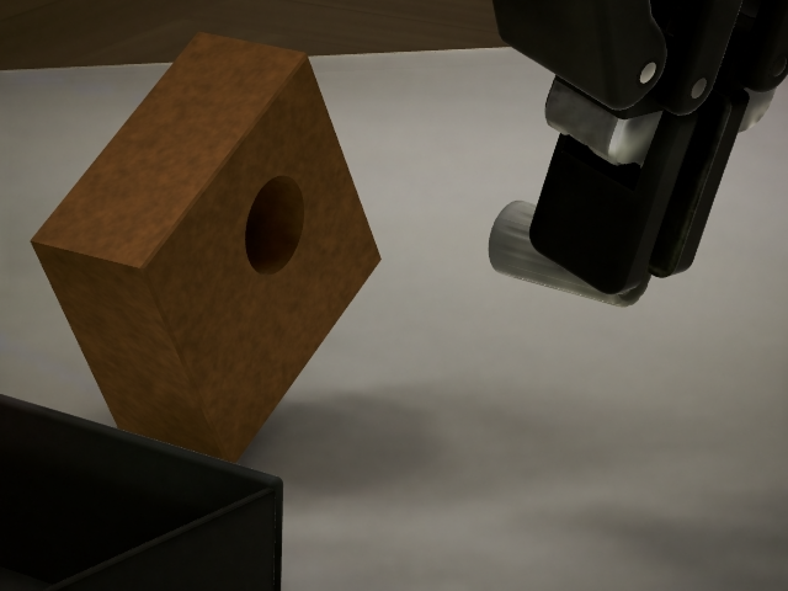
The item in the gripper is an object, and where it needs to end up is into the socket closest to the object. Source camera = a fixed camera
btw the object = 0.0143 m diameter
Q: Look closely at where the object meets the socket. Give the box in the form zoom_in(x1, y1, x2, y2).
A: zoom_in(140, 0, 600, 460)
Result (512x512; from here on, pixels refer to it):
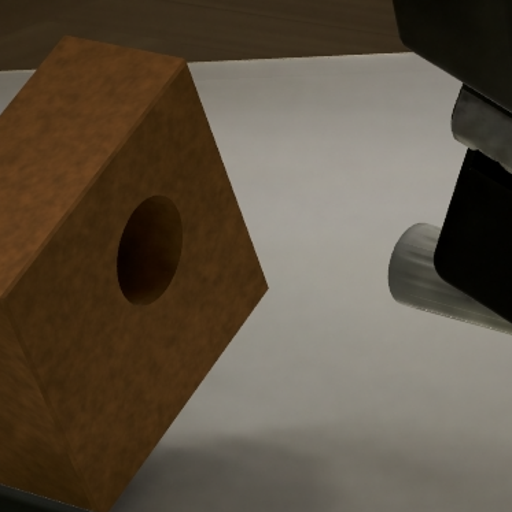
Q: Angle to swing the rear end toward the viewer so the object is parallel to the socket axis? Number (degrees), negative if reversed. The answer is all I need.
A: -5.9
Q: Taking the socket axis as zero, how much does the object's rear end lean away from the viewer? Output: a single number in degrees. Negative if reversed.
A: -5.9
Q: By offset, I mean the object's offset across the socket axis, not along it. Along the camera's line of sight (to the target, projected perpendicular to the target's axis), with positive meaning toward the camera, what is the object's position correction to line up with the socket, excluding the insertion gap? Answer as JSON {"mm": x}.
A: {"mm": 9.1}
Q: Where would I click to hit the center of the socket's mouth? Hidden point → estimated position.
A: (150, 250)
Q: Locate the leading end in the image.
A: (413, 263)
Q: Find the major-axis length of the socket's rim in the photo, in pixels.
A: 113
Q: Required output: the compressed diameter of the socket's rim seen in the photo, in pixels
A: 62
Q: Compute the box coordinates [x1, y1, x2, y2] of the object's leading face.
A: [386, 222, 439, 305]
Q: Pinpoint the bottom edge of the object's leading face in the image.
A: (401, 304)
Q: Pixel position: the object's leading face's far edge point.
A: (436, 269)
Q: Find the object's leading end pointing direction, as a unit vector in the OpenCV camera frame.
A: [-0.77, -0.24, 0.60]
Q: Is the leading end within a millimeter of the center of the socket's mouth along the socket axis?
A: no
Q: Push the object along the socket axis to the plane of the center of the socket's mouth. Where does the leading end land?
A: (188, 213)
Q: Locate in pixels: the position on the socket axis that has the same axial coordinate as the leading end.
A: (376, 303)
